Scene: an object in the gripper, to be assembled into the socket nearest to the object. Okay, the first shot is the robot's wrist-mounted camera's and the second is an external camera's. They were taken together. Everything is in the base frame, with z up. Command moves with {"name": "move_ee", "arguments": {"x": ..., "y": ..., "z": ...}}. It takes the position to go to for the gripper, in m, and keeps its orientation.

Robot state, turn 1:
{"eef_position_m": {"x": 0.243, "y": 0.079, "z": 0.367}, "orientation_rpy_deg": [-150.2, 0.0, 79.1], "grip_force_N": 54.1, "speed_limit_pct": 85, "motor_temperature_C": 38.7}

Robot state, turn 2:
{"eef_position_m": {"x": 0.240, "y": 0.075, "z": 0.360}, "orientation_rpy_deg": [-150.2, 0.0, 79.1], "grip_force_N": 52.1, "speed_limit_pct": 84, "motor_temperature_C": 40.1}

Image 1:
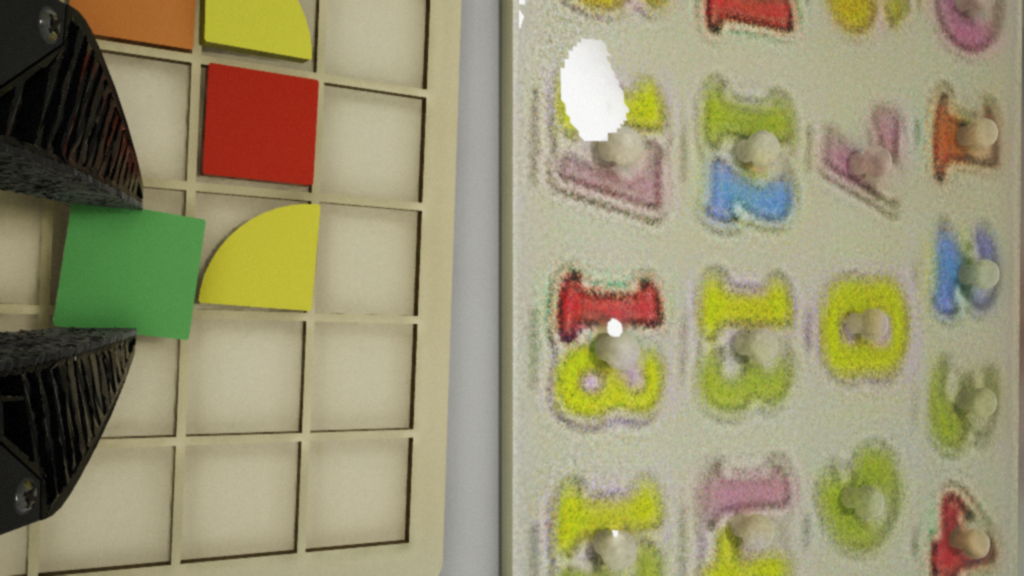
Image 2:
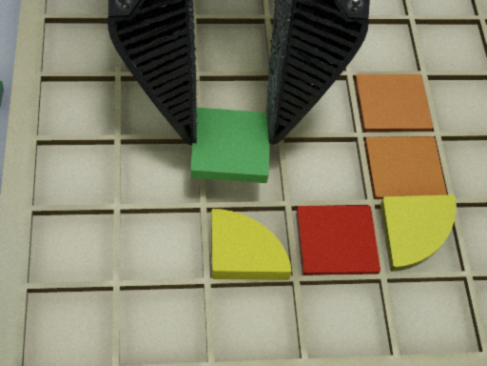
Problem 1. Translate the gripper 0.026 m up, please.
{"name": "move_ee", "arguments": {"x": 0.240, "y": 0.075, "z": 0.386}}
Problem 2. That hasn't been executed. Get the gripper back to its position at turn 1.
{"name": "move_ee", "arguments": {"x": 0.243, "y": 0.079, "z": 0.367}}
